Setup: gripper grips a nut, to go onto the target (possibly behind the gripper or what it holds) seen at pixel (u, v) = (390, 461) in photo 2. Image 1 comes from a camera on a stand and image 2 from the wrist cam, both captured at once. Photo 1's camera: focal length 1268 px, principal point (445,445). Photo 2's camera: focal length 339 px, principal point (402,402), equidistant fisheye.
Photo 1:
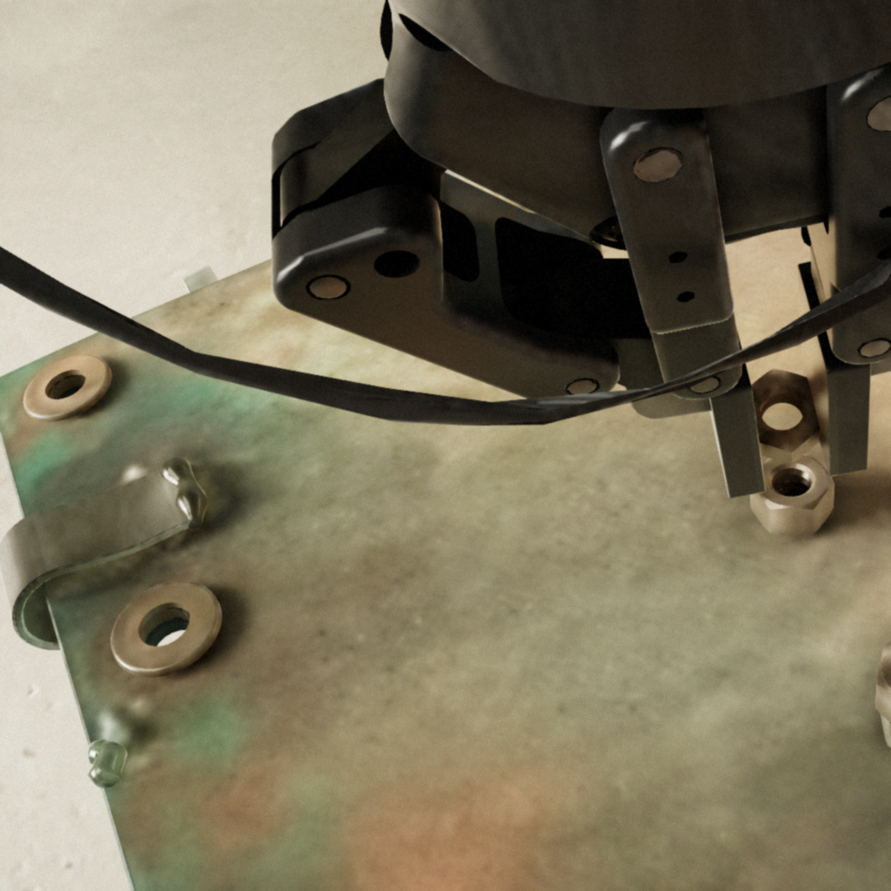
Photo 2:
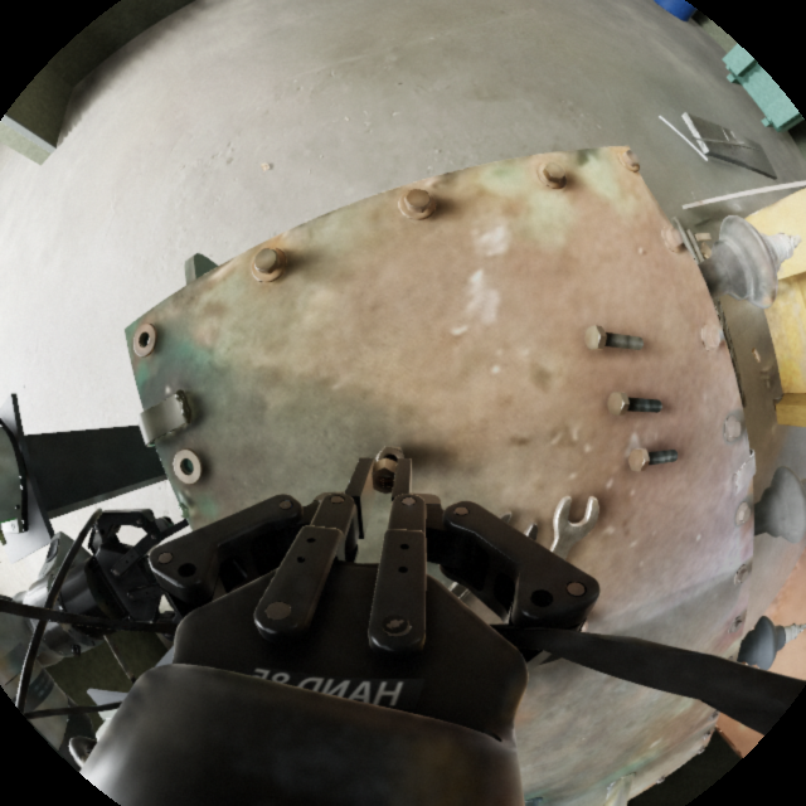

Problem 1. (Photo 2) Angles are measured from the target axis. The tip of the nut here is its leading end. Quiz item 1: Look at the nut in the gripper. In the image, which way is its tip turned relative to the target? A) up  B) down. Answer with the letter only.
A

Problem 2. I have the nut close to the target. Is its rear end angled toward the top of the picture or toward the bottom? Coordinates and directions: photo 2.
Bottom

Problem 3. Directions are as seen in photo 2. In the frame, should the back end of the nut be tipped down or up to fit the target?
up

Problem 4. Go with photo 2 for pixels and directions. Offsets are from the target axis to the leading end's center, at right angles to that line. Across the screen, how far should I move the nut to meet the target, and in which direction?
2 mm to the right

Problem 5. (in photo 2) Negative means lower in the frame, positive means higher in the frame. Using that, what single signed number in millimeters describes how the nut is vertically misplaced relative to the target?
-2 mm

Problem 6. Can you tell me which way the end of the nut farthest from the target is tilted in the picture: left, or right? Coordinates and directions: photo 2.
Left

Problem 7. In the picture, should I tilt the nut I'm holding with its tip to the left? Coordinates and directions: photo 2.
Yes
